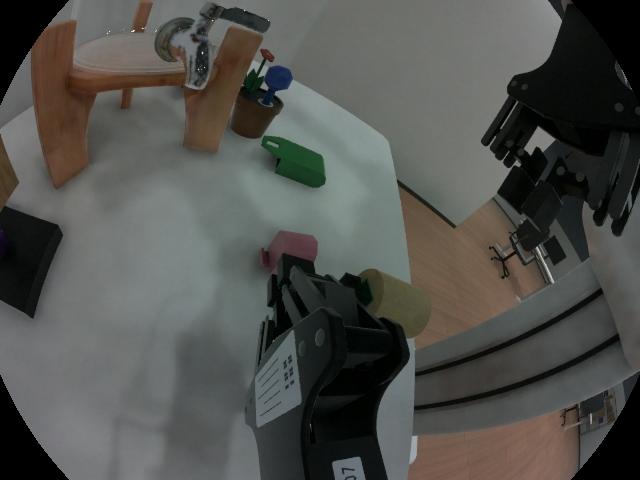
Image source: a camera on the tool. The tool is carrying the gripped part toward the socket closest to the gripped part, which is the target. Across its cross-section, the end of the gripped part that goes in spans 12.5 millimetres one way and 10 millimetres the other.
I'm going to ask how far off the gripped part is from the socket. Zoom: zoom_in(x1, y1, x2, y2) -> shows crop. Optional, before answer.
zoom_in(310, 240, 410, 340)
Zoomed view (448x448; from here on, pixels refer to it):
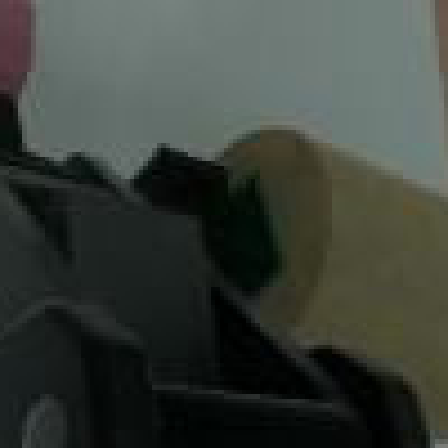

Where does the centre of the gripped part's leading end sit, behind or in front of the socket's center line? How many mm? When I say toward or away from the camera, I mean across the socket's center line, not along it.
5 mm behind

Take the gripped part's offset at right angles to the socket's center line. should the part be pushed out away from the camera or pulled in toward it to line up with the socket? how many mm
pulled in toward the camera, 5 mm

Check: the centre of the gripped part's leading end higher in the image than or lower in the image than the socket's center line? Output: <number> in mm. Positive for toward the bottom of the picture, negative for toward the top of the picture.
-3

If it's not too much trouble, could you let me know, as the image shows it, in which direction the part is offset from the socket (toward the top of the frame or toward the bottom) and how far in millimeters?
Toward the top of the frame, 3 mm

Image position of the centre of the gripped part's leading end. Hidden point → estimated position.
x=213, y=222

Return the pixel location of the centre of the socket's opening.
x=234, y=254

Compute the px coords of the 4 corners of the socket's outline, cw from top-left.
x=253, y=177, x=280, y=267, x=214, y=332, x=194, y=242

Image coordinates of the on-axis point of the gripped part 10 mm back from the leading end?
x=151, y=201

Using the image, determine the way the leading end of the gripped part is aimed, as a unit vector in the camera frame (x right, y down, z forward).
[0.89, 0.35, 0.29]

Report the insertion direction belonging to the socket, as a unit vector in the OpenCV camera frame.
[0.86, 0.39, 0.33]

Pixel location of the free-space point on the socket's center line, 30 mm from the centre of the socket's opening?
x=42, y=184

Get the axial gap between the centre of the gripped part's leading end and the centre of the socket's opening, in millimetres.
2

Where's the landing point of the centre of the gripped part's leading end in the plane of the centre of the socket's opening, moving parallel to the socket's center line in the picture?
x=225, y=226

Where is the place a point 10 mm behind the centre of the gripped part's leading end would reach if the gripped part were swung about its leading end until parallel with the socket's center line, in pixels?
x=153, y=199

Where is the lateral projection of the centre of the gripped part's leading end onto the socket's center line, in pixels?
x=222, y=249
